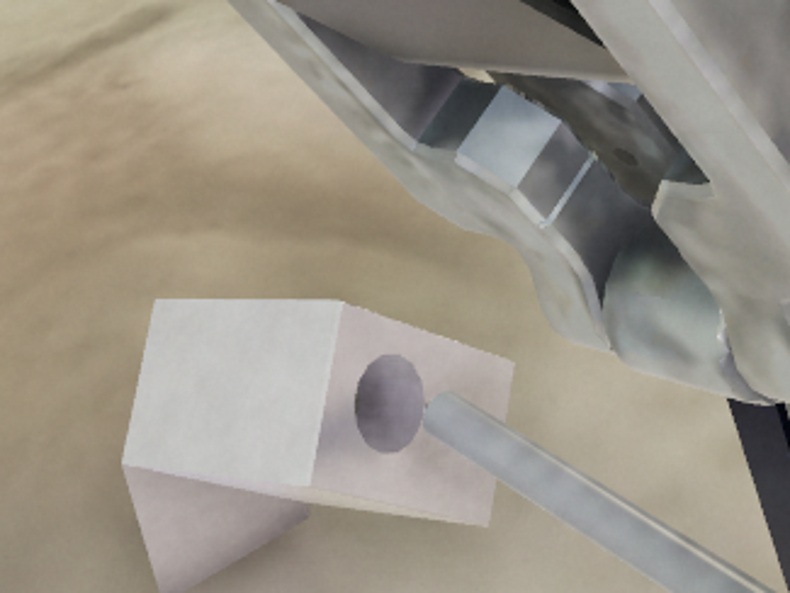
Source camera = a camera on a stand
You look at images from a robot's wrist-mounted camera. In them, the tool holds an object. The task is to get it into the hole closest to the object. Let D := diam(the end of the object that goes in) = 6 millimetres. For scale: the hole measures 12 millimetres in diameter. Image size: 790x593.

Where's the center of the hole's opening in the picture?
(390, 403)

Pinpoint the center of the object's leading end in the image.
(434, 408)

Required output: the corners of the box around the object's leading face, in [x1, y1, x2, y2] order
[415, 386, 452, 430]

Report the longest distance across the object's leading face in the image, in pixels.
49 px

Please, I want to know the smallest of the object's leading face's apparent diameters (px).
29 px

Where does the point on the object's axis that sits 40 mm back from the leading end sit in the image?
(697, 576)

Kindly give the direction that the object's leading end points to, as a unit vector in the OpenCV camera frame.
[-0.67, -0.38, 0.63]

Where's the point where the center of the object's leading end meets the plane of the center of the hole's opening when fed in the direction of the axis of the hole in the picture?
(419, 407)

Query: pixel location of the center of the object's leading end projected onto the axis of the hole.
(404, 404)

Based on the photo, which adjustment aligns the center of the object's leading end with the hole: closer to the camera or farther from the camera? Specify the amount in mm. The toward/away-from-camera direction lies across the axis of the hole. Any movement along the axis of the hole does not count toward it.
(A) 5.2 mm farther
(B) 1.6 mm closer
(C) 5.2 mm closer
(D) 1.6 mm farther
C

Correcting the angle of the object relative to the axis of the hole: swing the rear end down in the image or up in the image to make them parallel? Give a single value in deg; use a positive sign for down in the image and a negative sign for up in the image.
-22

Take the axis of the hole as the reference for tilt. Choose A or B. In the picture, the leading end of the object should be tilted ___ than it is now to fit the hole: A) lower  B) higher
A
